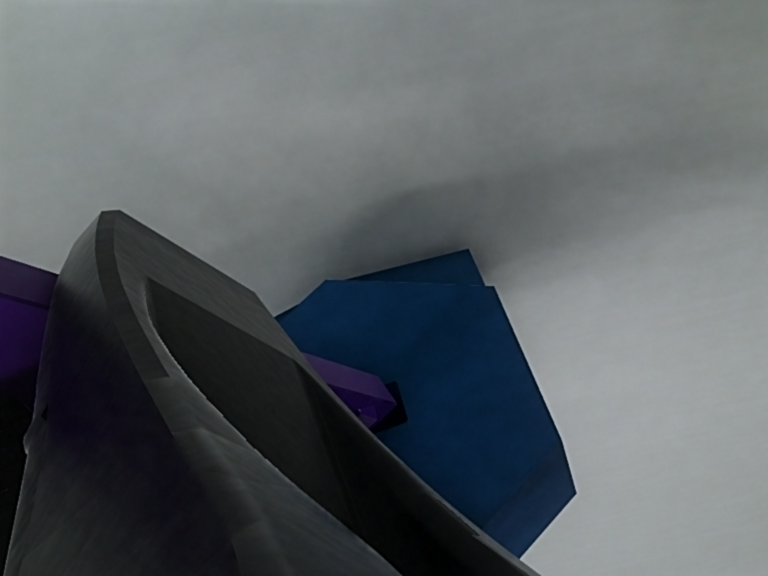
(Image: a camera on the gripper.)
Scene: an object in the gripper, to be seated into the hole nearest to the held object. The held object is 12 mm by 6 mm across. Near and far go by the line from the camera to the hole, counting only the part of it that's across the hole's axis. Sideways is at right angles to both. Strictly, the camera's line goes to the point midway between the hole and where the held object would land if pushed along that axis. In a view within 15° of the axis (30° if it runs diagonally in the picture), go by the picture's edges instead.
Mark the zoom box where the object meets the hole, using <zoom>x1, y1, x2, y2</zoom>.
<zoom>270, 320, 480, 530</zoom>
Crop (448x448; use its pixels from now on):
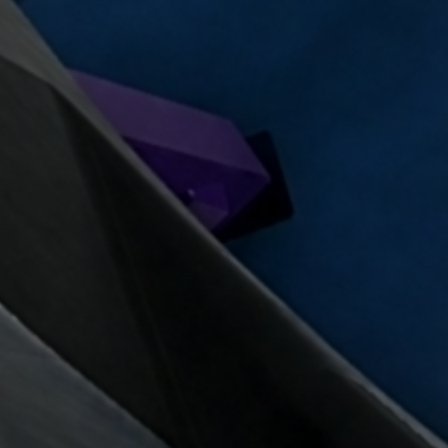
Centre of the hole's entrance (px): (192, 205)
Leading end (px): (194, 204)
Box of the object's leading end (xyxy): [116, 117, 274, 292]
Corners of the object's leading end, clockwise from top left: (116, 228), (230, 117), (274, 180), (157, 292)
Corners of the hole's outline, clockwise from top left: (93, 194), (269, 128), (295, 216), (112, 284)
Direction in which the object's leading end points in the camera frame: [0.50, 0.25, 0.83]
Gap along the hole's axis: 0.36 cm
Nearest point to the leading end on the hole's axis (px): (177, 179)
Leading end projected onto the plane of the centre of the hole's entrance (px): (209, 230)
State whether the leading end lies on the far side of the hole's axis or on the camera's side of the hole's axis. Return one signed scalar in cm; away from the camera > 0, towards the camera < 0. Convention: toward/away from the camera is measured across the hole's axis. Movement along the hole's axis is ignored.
-0.27
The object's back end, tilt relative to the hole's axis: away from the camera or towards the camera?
Towards
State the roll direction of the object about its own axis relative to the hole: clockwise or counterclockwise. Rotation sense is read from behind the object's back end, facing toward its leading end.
Counterclockwise
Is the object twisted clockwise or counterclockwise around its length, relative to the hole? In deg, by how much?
14 degrees counterclockwise
